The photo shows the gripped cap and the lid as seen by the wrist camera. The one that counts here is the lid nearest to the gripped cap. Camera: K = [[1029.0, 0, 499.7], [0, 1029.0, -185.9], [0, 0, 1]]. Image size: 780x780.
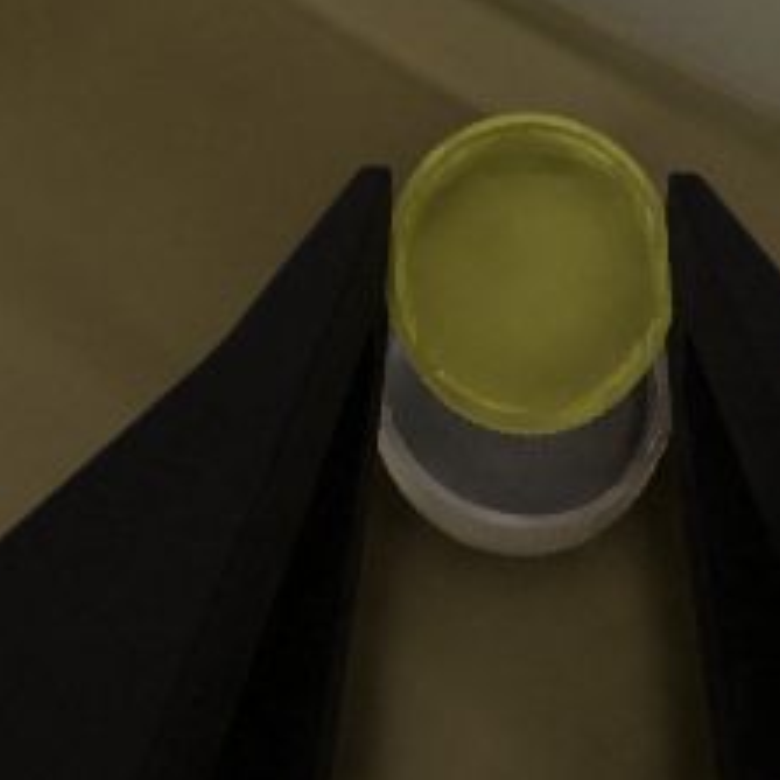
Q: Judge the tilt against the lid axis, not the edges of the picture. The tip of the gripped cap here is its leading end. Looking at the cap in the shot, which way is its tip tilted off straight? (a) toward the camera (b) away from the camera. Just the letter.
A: b

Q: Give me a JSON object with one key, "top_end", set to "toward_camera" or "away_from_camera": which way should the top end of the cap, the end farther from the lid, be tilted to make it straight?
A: {"top_end": "away_from_camera"}

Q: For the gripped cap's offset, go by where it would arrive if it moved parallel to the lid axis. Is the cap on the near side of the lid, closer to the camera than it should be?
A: Yes

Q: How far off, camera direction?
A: 3.7 mm too close to the camera.

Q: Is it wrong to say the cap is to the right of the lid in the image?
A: Yes

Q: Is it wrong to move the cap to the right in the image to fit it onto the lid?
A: No

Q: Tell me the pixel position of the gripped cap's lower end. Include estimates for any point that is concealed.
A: [528, 279]

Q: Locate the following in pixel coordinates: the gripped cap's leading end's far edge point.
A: [554, 147]

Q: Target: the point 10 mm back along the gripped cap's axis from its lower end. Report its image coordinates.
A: [530, 259]

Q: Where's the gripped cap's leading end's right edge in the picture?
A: [663, 313]

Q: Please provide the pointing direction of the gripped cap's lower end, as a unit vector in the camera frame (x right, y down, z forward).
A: [0.00, 0.58, 0.82]

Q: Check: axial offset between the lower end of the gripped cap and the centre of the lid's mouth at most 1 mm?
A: no

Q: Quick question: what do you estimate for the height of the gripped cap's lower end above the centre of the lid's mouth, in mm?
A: 23.7

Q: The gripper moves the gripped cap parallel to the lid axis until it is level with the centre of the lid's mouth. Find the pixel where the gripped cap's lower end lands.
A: [510, 372]

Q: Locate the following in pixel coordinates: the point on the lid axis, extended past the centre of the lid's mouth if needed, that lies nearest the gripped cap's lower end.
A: [544, 250]
